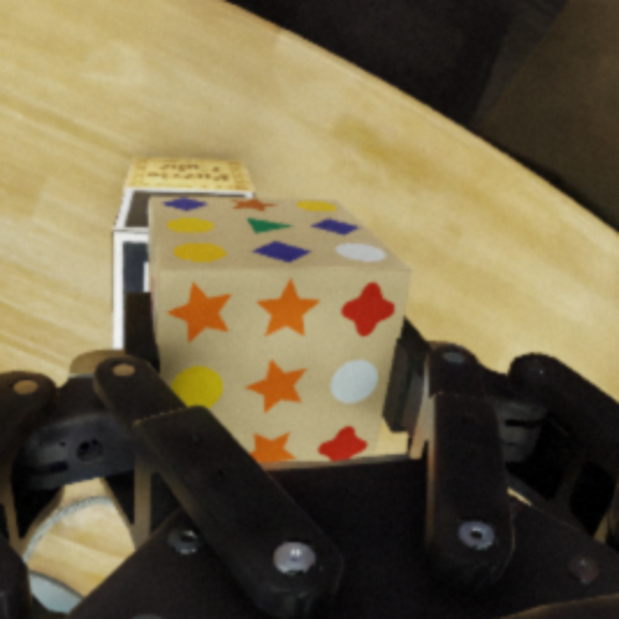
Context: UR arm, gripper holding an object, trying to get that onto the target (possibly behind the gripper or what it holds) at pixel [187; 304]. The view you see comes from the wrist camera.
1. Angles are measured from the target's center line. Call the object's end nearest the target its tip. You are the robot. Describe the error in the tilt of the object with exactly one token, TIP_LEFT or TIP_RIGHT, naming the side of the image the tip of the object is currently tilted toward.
TIP_LEFT
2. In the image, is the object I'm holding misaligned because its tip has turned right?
No
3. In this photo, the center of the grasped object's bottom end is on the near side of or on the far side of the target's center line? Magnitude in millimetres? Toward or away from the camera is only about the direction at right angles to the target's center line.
Near side, 20.1 mm
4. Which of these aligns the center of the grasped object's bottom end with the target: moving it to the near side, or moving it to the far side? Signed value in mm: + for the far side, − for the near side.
20.1
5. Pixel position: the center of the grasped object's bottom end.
x=240, y=287
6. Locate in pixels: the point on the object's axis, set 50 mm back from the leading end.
x=272, y=370
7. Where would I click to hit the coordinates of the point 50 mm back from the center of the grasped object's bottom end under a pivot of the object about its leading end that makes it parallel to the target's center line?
x=256, y=375
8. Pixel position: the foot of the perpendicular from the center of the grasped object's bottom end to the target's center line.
x=187, y=348
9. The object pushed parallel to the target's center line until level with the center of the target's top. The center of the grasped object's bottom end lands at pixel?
x=233, y=249
